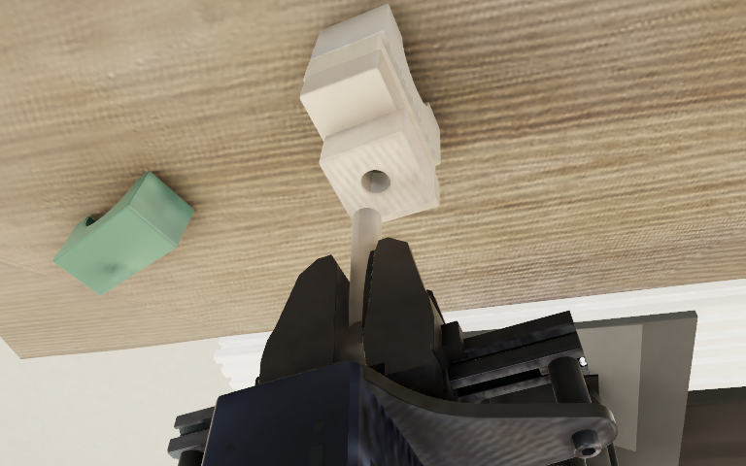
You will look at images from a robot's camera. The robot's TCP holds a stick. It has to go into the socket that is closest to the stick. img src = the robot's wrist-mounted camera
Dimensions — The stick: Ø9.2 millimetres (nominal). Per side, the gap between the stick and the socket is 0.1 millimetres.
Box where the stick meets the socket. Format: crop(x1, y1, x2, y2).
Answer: crop(290, 150, 440, 300)
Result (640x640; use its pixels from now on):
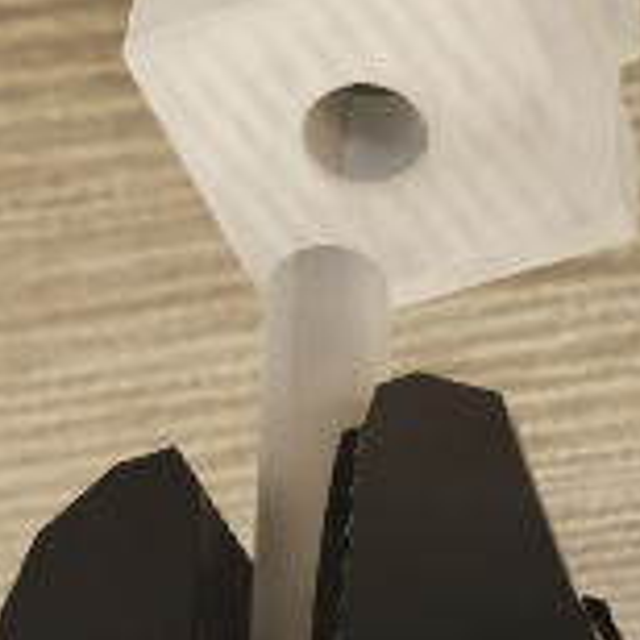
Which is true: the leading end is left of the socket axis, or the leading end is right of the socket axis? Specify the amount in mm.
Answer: 1.5 mm left
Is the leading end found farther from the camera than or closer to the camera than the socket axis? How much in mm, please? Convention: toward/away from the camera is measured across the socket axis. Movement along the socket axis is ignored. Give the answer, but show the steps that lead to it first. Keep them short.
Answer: Leading end at x=326, y=291, socket at x=364, y=138
Gap along the axis ≈ 15.4 mm
Pushed straight in, it lands at x=341, y=169
Its miss has a component of 33.5 px farther from the camera
Scale that way ≈ 10.4 px/mm
Offset = 33.5 / 10.4 = 3.2 mm
So: 3.2 mm farther
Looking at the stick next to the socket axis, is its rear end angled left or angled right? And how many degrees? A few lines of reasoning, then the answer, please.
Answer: Leading end at x=326, y=291
20 mm back along its center line: x=324, y=472
If it were straight, that would be at x=304, y=473
The difference has a component of 19.7 px right
At about 14.62 px/mm, that's 19.7 / 14.62 = 1.3 mm
Its rear end leans asin(1.3 / 20) = 4° that way, so its leading end points left
So: 4 deg right
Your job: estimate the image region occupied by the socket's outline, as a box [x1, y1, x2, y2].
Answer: [302, 88, 425, 189]
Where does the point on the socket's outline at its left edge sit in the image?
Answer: x=302, y=131
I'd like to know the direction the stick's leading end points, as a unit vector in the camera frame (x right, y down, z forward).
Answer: [0.00, -0.64, 0.77]
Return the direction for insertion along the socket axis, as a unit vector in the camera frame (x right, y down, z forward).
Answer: [0.07, -0.64, 0.77]
